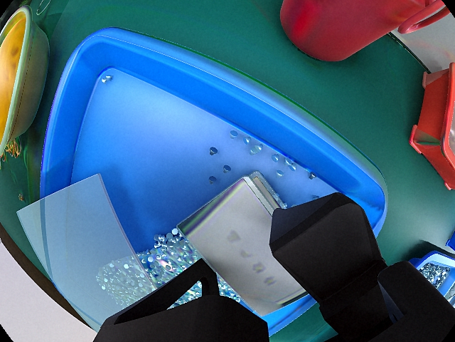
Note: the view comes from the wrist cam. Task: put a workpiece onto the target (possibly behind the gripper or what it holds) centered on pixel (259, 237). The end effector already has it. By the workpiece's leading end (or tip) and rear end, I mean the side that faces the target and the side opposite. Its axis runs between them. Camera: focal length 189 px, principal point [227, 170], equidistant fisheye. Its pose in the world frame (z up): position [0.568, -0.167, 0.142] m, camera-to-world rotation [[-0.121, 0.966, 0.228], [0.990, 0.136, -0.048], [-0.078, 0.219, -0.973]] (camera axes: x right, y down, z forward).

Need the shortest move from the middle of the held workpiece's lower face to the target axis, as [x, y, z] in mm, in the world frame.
[1.8, 4.8, 0.0]
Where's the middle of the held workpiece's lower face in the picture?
[256, 260]
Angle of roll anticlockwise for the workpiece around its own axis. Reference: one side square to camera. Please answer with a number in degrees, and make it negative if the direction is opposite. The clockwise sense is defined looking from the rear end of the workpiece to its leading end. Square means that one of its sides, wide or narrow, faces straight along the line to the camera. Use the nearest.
36
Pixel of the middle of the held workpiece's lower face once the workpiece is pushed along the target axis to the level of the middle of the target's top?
[254, 235]
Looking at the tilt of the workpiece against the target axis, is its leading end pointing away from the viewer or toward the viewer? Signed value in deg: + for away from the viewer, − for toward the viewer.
7
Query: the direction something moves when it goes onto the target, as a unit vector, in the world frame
[0.00, 0.00, -1.00]
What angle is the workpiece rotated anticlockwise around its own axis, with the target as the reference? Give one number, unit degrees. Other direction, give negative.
0
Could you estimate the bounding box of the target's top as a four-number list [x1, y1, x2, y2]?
[191, 168, 318, 285]
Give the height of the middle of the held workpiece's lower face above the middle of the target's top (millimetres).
31 mm
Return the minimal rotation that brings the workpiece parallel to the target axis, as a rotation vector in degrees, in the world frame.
[-5, 6, 0]
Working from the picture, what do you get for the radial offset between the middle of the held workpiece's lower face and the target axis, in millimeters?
5 mm
